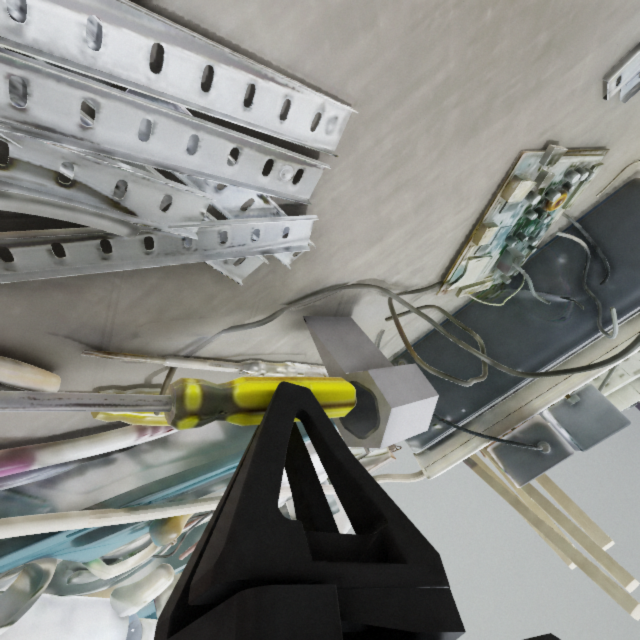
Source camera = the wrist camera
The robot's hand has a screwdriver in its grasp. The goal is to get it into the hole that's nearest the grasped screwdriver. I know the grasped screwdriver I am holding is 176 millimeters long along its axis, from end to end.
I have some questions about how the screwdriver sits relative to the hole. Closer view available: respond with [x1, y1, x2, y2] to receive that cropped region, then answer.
[220, 320, 420, 520]
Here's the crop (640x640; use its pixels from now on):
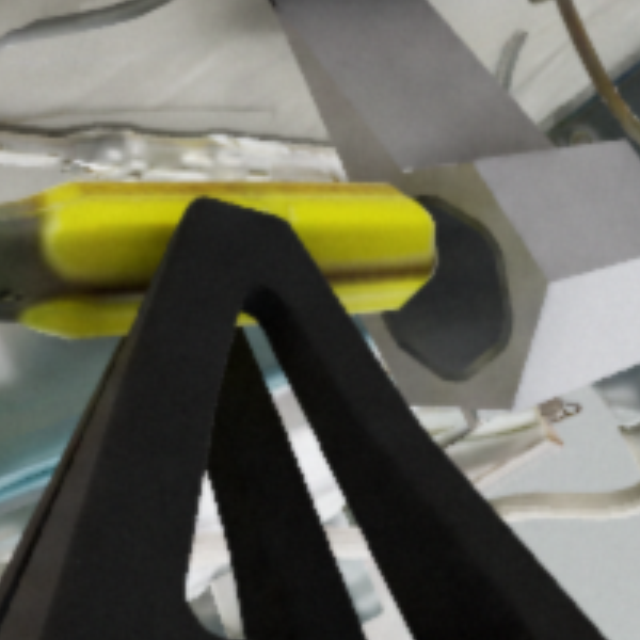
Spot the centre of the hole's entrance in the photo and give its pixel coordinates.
[438, 286]
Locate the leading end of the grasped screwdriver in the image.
[414, 246]
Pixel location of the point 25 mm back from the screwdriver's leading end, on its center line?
[289, 248]
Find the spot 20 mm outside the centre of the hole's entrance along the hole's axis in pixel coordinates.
[350, 309]
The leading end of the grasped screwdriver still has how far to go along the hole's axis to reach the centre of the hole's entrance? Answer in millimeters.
3 mm
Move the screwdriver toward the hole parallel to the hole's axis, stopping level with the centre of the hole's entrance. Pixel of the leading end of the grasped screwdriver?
[428, 243]
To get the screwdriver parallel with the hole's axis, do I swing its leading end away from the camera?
Yes
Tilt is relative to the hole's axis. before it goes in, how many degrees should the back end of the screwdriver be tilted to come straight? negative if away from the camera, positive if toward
+3.6°
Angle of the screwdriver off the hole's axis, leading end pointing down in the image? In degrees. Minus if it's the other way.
7.8
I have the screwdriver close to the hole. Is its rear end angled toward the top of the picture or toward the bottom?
Top
